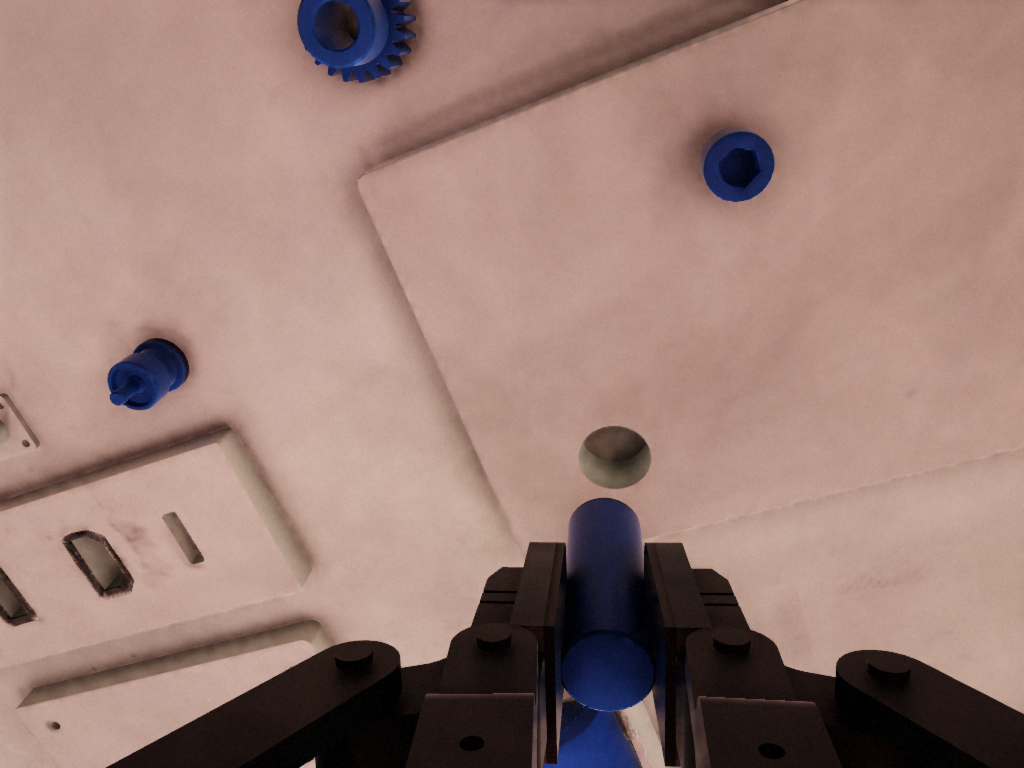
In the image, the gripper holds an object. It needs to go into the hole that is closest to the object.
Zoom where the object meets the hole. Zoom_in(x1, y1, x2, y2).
zoom_in(400, 358, 810, 768)
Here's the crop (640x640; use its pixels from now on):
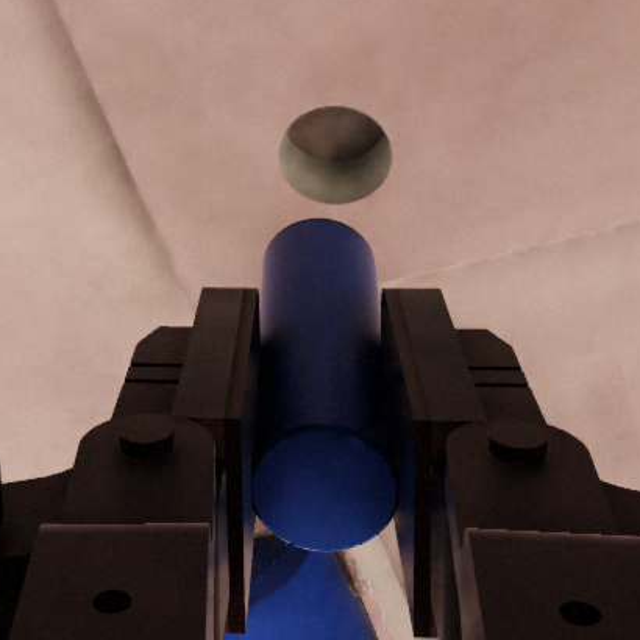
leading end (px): [318, 267]
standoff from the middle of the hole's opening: 18.0 mm
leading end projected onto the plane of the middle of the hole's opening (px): [320, 200]
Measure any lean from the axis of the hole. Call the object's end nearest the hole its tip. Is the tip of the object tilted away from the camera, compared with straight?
Yes
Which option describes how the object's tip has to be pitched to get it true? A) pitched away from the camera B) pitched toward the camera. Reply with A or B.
B
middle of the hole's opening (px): [334, 156]
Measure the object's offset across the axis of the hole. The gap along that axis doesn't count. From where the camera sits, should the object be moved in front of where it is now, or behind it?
in front
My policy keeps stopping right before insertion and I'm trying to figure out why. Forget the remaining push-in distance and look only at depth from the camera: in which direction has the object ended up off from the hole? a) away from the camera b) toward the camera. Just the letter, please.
a
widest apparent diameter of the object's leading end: 113 px
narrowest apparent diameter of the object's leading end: 100 px
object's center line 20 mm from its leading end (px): [320, 342]
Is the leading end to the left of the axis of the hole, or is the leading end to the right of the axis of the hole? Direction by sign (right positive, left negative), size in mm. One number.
-2.2
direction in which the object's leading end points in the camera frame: [0.10, -0.31, 0.95]
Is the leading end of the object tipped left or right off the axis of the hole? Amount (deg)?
1 degree left
